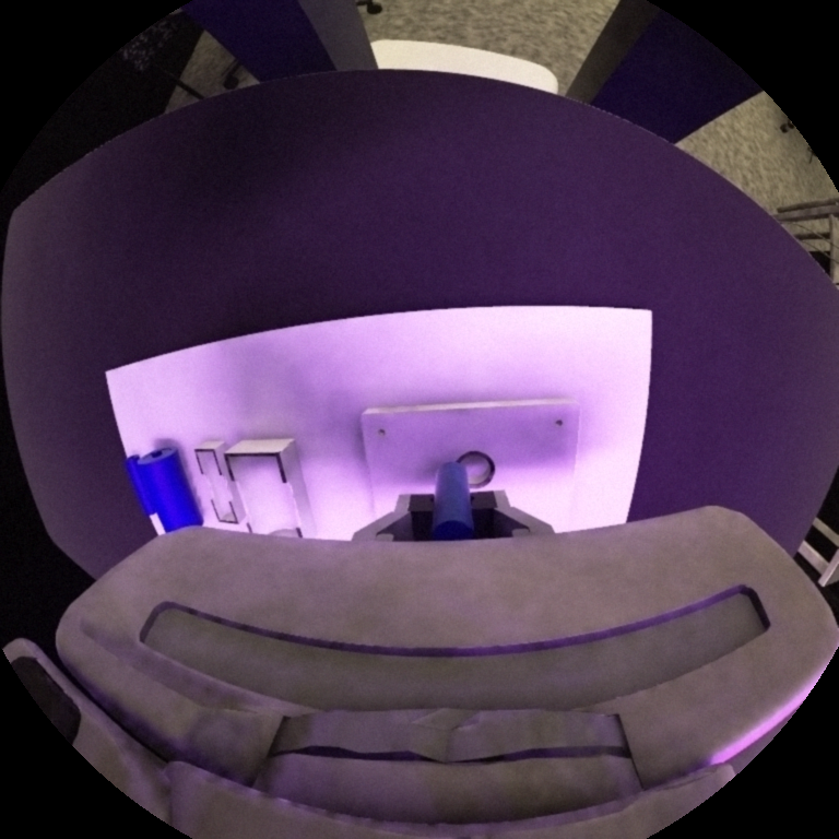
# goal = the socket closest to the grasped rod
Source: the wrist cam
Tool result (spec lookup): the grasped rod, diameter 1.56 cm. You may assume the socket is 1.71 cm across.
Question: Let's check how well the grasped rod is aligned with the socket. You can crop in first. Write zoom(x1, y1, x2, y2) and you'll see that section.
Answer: zoom(380, 410, 520, 550)
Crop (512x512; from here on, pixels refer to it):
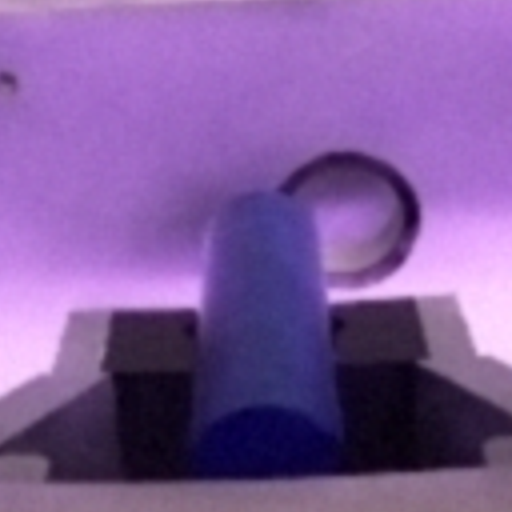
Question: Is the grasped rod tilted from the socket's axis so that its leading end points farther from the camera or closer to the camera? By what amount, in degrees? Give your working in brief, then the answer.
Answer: Leading end at [262, 241]
30 mm back along its center line: [265, 366]
If it were straight, that would be at [264, 364]
The difference has a component of 1.4 px farther from the camera
At about 7.39 px/mm, that's 1.4 / 7.39 = 0.2 mm
Its tail end leans asin(0.2 / 30) = 0° that way
So: 0°
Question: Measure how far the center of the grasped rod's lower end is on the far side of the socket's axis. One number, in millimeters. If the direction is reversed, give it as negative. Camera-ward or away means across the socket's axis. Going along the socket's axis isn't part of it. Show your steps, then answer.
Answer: Leading end at [262, 241], socket at [343, 222]
Gap along the axis ≈ 8.9 mm
Pushed straight in, it lands at [262, 212]
Its miss has a component of 18.5 px closer to the camera
Scale that way ≈ 6.34 px/mm
Offset = 18.5 / 6.34 = 2.9 mm
So: -2.9
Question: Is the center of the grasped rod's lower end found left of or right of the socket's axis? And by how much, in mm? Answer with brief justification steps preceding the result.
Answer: Leading end at [262, 241], socket at [343, 222]
Gap along the axis ≈ 8.9 mm
Pushed straight in, it lands at [262, 212]
Its miss has a component of 80.3 px left
Scale that way ≈ 7.1 px/mm
Offset = 80.3 / 7.1 = 11.3 mm
So: left, 11.3 mm
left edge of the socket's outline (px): [283, 228]
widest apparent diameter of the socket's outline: 121 px
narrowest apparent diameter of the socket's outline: 106 px
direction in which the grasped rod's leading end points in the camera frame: [0.08, -0.31, 0.95]
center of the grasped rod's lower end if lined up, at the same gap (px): [348, 252]
